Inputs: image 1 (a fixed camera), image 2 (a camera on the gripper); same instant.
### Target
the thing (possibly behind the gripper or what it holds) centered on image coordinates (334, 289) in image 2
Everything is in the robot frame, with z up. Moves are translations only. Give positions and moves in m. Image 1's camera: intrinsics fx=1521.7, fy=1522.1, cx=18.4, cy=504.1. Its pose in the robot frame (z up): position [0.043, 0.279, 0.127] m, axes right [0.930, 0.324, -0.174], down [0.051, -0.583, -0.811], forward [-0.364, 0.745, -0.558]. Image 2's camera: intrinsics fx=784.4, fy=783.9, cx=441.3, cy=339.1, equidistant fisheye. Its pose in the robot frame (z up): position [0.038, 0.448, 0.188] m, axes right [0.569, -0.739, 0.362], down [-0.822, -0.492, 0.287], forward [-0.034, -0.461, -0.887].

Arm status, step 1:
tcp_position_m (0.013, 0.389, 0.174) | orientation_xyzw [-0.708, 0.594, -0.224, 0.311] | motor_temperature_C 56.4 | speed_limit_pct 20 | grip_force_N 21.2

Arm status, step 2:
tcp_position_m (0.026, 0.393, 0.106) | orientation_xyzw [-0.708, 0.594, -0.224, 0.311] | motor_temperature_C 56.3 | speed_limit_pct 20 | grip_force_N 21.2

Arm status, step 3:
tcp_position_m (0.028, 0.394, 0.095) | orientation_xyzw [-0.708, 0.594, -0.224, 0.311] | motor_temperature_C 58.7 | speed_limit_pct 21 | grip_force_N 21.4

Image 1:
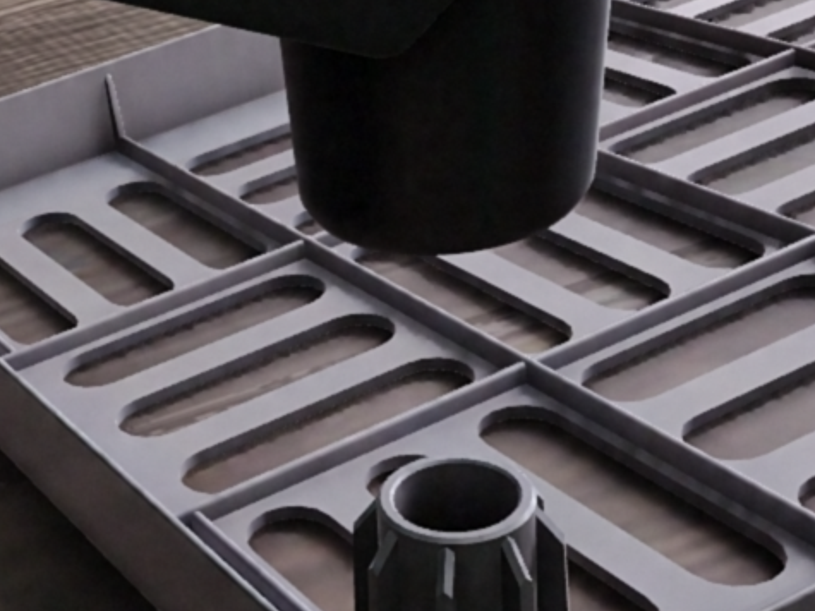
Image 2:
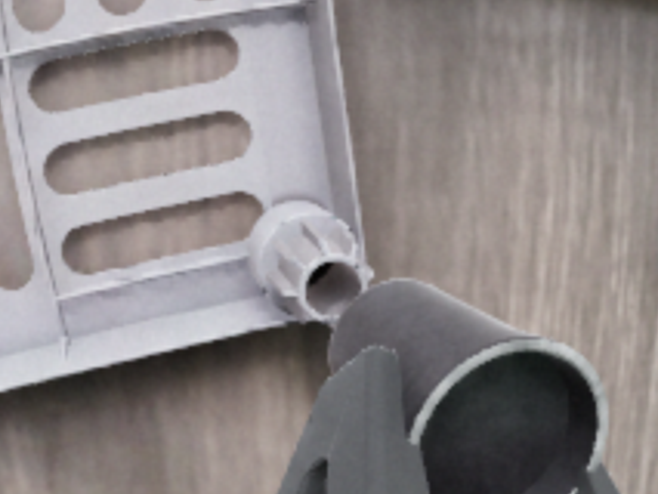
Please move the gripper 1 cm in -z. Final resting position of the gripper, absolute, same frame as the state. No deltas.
(0.028, 0.394, 0.085)

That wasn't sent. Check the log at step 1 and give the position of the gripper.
(0.013, 0.389, 0.174)

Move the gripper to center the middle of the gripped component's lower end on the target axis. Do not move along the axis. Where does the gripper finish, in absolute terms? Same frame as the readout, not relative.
(0.028, 0.397, 0.095)
